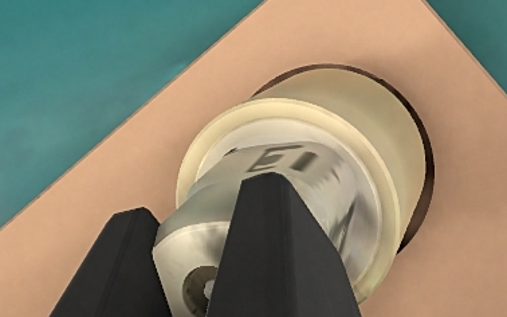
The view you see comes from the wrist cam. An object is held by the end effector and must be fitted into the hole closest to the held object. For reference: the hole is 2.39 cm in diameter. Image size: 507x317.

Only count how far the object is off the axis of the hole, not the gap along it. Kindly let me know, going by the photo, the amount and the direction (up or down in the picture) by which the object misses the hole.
Up, 1.4 mm
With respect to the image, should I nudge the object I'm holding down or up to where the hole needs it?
down
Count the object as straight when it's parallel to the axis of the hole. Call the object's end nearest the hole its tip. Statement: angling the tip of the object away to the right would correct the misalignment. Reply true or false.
false
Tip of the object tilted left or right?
Right
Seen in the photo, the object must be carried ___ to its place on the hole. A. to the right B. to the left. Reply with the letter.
B
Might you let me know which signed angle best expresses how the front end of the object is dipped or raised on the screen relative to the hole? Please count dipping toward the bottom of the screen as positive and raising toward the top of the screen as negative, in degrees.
-16°
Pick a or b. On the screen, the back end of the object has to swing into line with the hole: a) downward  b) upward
b
